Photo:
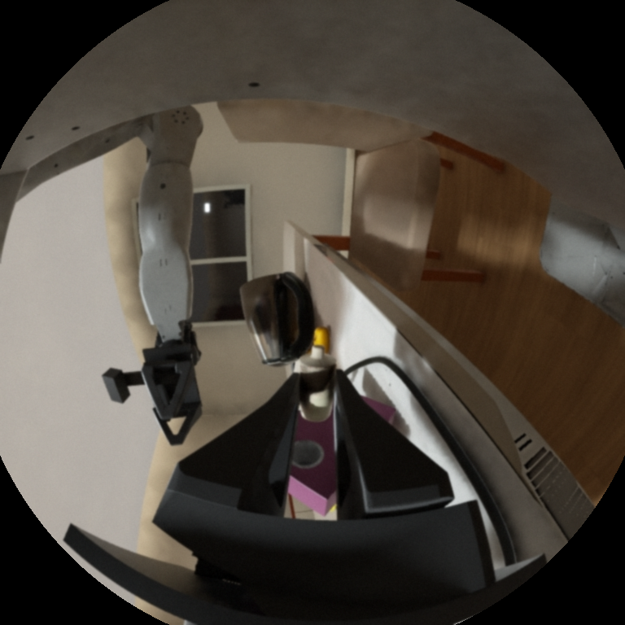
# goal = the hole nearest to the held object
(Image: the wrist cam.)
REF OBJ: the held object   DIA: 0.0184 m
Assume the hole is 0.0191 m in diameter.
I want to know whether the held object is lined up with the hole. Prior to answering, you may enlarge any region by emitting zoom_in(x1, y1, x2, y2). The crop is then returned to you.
zoom_in(260, 310, 450, 500)
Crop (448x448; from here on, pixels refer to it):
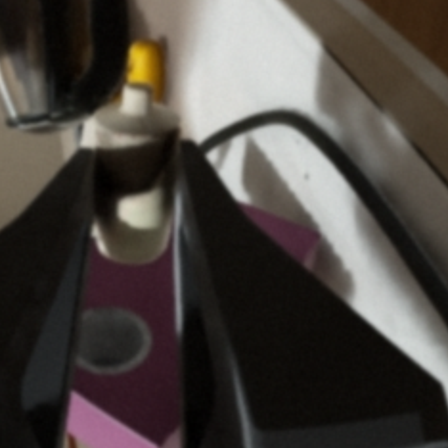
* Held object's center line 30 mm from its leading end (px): (137, 126)
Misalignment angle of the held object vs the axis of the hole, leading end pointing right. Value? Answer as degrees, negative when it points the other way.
-1
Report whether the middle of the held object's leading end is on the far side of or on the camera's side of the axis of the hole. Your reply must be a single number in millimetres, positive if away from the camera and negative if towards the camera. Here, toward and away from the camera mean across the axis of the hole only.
-0.4
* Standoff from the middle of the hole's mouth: 37.0 mm
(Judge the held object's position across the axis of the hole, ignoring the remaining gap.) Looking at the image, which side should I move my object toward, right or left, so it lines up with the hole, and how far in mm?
Left, 5.6 mm
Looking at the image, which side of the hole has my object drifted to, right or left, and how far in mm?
Right, 5.6 mm
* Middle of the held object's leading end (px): (131, 244)
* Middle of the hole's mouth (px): (107, 338)
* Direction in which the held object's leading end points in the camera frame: [-0.03, 0.98, 0.22]
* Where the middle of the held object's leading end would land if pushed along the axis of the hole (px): (128, 340)
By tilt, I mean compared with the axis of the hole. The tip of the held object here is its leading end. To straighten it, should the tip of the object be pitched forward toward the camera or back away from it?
The tip should be pitched back away from the camera.
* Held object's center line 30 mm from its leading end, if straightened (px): (134, 134)
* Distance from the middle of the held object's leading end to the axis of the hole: 5.7 mm
